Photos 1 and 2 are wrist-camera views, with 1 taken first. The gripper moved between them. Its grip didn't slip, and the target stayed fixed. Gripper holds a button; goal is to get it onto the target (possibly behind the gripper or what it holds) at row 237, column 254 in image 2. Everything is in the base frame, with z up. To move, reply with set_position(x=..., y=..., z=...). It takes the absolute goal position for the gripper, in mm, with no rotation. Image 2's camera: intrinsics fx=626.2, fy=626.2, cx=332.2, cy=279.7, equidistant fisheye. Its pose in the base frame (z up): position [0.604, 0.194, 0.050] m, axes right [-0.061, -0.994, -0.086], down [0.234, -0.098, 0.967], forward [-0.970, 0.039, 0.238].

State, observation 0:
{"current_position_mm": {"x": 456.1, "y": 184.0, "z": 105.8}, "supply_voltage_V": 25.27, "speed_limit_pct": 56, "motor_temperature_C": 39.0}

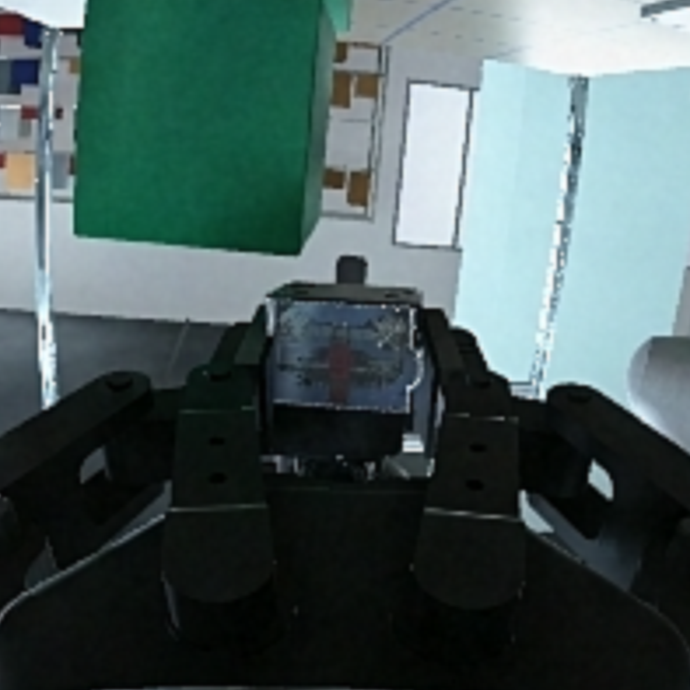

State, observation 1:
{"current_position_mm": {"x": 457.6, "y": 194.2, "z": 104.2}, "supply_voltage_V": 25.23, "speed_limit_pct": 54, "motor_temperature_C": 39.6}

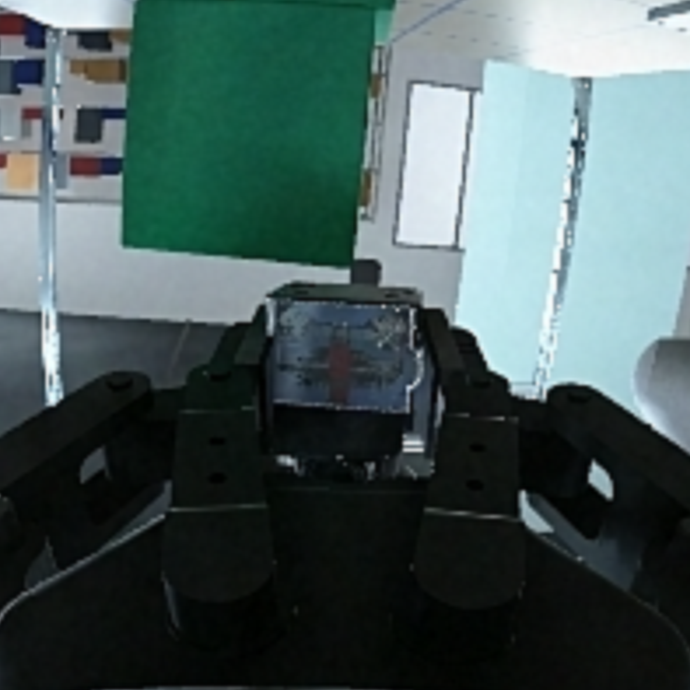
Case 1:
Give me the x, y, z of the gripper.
{"x": 457.6, "y": 194.2, "z": 104.2}
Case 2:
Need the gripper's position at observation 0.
{"x": 456.1, "y": 184.0, "z": 105.8}
